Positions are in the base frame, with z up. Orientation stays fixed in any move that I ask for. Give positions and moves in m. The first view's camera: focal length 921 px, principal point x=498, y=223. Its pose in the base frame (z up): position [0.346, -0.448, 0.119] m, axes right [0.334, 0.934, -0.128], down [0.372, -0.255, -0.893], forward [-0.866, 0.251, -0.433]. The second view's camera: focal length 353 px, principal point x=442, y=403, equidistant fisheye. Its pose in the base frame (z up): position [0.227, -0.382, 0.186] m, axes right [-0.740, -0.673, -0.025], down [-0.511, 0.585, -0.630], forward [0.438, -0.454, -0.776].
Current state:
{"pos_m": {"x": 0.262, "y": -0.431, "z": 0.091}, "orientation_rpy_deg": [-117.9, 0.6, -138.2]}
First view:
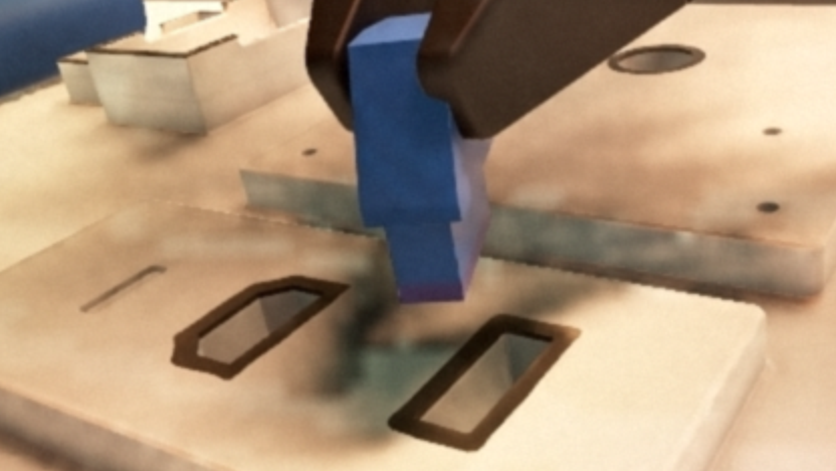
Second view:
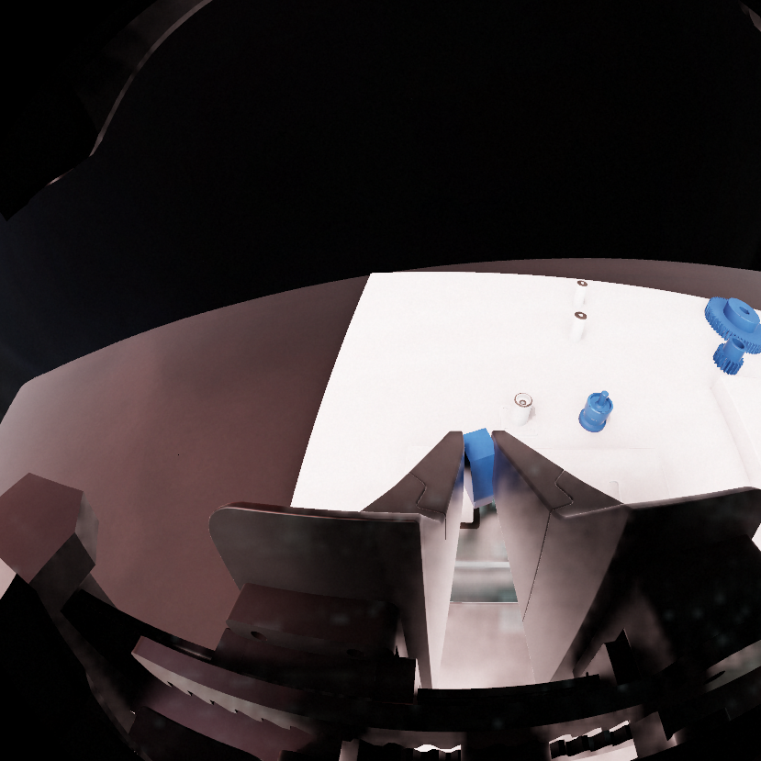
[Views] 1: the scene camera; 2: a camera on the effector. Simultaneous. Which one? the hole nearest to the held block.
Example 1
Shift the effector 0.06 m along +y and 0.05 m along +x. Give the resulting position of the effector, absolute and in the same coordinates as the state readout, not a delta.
{"x": 0.312, "y": -0.371, "z": 0.091}
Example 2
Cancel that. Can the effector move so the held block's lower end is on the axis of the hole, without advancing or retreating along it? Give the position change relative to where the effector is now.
{"x": 0.002, "y": 0.002, "z": 0.000}
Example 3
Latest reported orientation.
[-117.9, 0.6, -138.2]
